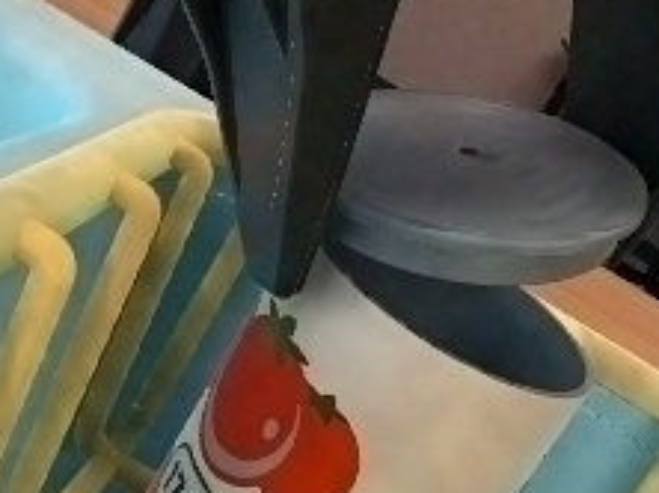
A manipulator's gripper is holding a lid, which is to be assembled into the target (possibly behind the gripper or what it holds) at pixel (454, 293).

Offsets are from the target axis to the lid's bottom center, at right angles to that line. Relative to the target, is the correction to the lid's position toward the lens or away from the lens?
Away from the lens
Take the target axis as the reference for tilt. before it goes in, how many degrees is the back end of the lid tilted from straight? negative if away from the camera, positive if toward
+14°
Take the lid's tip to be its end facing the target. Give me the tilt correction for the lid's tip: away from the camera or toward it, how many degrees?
Toward the camera, 14°
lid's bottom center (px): (459, 204)
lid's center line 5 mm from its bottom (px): (465, 169)
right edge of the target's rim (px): (586, 377)
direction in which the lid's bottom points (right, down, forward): [-0.17, 0.89, 0.43]
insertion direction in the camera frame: [-0.52, 0.82, 0.23]
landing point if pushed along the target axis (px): (413, 278)
